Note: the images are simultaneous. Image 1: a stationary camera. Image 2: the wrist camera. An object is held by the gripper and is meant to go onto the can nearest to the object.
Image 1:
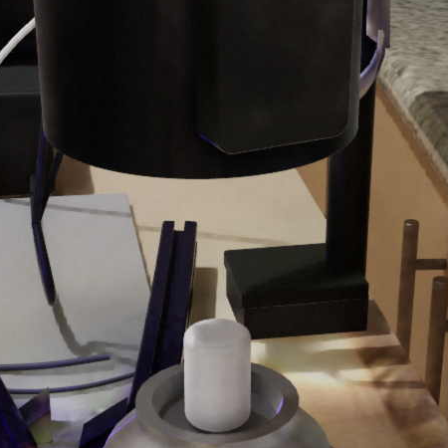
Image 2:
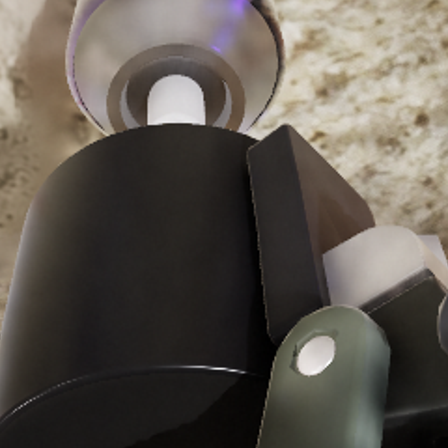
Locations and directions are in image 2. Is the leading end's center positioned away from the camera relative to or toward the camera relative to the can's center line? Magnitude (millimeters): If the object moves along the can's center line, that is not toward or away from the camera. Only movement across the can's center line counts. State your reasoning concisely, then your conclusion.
Image 2: leading end at (178, 256), can at (176, 141)
Image 1: leading end at (201, 123), can at (217, 331)
Let g be the gap along the axis, d the offset away from image 2's camera, and s the offset to the right in image 2
s ≈ 0.2 mm
In image 2 it looks 18.7 mm out along the axis: 0.55 g + 0.84 d = 18.7
In image 1 it looks 34.2 mm out along the axis: 0.88 g - 0.12 d + 0.45 s = 34.2
Solving: g = 38.4 mm, d = -2.9 mm
=> 2.9 mm toward

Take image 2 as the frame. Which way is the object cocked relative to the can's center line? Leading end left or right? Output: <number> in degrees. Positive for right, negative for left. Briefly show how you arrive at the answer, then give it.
Leading end at (178, 256)
30 mm back along its center line: (178, 397)
If it were straight, that would be at (181, 397)
The difference has a component of 2.0 px left
At about 7.24 px/mm, that's 2.0 / 7.24 = 0.3 mm
Its tail end leans asin(0.3 / 30) = 1° that way, so its leading end points right
=> 1

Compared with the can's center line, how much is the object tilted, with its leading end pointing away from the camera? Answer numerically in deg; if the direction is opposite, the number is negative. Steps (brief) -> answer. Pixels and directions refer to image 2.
Leading end at (178, 256)
30 mm back along its center line: (178, 397)
If it were straight, that would be at (181, 397)
The difference has a component of 0.3 px toward the camera
At about 4.59 px/mm, that's 0.3 / 4.59 = 0.1 mm
Its tail end leans asin(0.1 / 30) = 0° that way
=> 0
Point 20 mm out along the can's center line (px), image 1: (217, 227)
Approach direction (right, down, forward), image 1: [-0.02, 0.90, 0.43]
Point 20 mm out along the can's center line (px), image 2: (176, 201)
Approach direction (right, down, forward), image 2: [-0.04, -0.63, 0.78]
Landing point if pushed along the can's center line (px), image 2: (177, 130)
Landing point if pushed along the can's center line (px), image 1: (203, 328)

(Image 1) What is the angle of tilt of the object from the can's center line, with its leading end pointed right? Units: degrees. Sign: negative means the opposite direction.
0

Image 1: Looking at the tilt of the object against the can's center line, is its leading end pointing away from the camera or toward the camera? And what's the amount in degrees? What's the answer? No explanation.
0 degrees
